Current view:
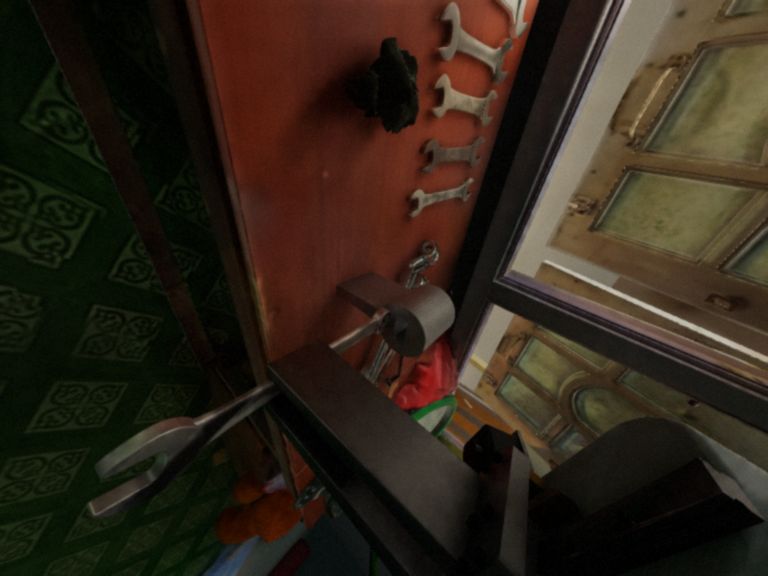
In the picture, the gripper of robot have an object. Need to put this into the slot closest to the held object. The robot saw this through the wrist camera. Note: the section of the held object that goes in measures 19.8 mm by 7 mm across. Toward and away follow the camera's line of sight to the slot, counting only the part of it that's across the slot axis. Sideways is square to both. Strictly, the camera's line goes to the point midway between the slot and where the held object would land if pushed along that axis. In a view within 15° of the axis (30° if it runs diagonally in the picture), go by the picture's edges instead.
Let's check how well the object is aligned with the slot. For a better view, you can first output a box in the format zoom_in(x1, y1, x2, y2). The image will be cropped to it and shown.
zoom_in(280, 250, 440, 410)
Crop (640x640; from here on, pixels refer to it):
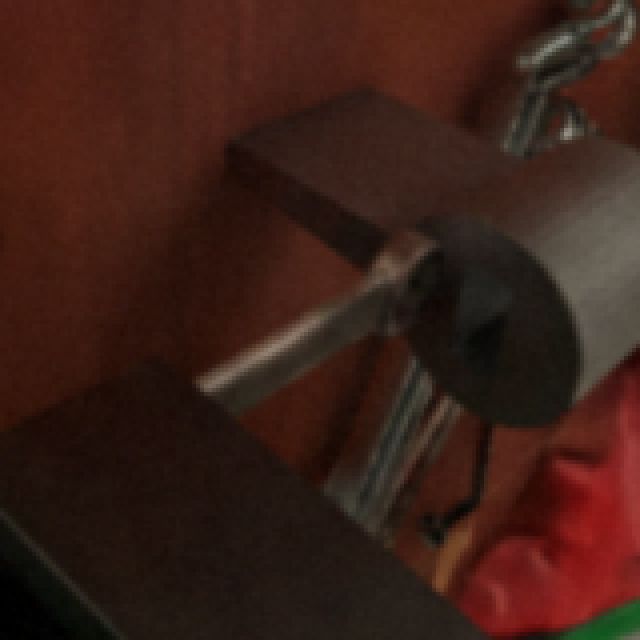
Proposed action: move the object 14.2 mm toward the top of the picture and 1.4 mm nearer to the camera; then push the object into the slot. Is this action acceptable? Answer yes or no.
No. That move goes the wrong way. Tilt the object's tail end 13° further from the camera, pivoting on its leading end. Roll it 2° anticlockwise, as seen from its tail end. Shift the object 14.2 mm toward the bottom of the picture and 1.4 mm nearer to the camera. Then push it straight in.
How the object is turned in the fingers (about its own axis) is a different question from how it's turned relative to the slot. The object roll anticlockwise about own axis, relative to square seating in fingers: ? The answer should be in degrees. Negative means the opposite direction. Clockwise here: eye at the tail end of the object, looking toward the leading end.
8
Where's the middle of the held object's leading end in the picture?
[427, 267]
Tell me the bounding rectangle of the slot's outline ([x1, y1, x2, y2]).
[448, 260, 513, 383]
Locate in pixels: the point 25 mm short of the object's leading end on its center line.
[354, 312]
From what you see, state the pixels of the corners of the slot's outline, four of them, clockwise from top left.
[467, 260], [513, 289], [490, 383], [448, 354]
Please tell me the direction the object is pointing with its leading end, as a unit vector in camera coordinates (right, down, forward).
[0.51, -0.21, 0.83]
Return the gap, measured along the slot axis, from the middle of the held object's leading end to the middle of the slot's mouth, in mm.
1.9
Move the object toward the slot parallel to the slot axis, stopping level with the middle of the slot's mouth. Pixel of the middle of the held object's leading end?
[433, 263]
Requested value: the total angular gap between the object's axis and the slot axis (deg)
13
